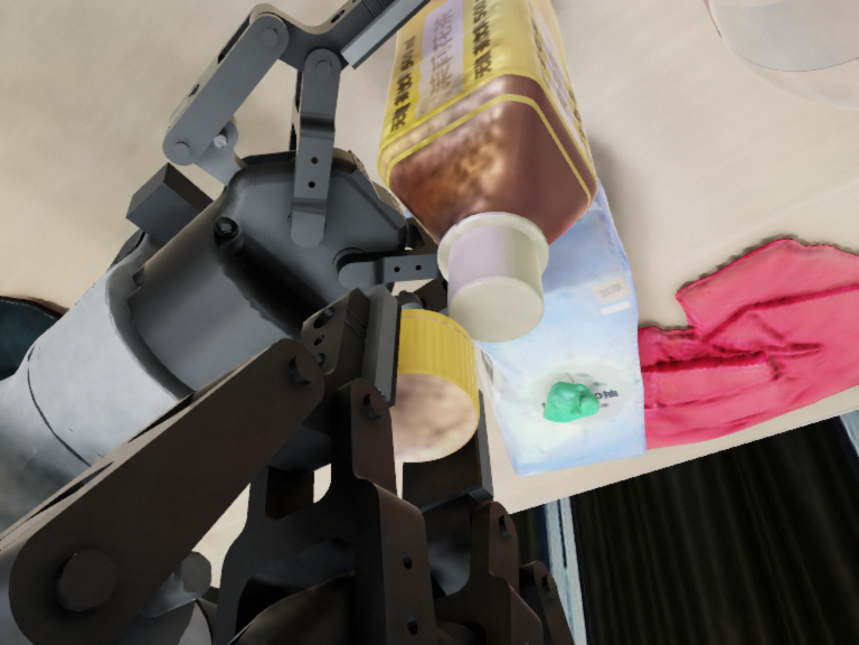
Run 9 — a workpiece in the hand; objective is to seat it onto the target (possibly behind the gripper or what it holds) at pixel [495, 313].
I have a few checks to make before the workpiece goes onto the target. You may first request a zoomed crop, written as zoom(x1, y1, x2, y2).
zoom(220, 120, 670, 570)
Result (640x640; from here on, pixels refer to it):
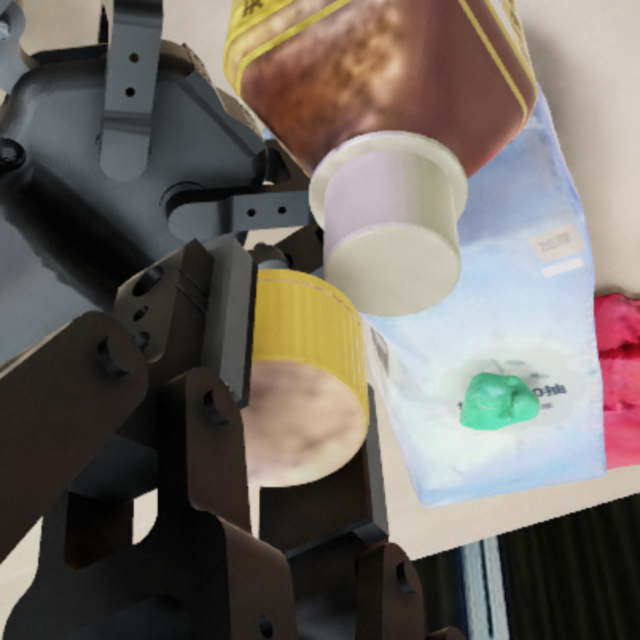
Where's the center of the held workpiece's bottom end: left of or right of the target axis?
Left
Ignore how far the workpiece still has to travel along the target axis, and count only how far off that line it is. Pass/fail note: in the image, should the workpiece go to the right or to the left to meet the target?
To the right
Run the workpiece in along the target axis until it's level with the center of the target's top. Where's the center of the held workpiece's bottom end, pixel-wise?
(278, 293)
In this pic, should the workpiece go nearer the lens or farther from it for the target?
Nearer
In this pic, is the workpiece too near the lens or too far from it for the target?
Too far
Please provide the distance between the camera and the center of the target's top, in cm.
16.3 cm
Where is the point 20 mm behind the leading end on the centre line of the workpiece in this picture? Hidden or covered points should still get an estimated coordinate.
(273, 418)
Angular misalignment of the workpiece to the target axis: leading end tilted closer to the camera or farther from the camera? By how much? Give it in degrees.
Farther, 10°
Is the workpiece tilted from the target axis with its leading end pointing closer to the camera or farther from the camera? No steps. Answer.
Farther
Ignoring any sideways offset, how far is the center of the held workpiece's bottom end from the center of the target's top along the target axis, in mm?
11 mm
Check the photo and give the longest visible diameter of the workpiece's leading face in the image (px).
175 px
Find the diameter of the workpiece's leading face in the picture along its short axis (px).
131 px
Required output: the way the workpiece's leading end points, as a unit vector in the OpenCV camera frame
[0.00, -0.62, 0.78]
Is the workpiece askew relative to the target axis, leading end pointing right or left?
Left
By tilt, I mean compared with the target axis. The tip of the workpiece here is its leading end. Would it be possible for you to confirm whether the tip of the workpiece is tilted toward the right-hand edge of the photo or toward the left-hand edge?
It is tilted toward the left-hand edge.
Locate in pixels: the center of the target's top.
(392, 275)
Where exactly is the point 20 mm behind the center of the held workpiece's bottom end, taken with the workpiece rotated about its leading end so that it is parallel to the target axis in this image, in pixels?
(269, 431)
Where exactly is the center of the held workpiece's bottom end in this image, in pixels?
(275, 337)
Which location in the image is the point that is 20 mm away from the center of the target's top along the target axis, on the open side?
(396, 361)
